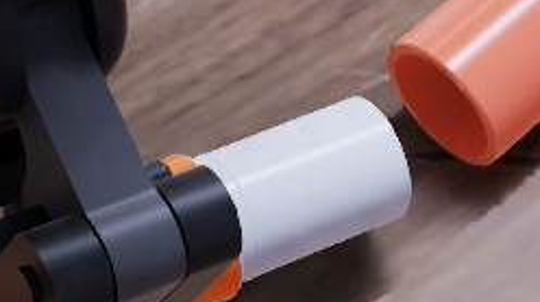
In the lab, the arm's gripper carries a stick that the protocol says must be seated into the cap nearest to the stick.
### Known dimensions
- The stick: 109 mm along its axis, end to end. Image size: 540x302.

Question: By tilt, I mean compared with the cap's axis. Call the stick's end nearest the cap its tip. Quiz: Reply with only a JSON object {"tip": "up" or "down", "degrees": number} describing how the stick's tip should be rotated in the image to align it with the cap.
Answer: {"tip": "up", "degrees": 17}
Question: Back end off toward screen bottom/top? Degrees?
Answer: Toward screen top, 17°
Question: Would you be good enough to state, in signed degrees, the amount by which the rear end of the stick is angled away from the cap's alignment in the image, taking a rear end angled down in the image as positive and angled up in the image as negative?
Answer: -17°
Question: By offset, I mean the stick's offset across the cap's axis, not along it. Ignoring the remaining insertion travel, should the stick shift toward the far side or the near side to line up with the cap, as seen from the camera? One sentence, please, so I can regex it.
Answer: It should shift toward the far side.
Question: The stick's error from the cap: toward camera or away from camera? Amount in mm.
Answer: Toward camera, 3 mm.
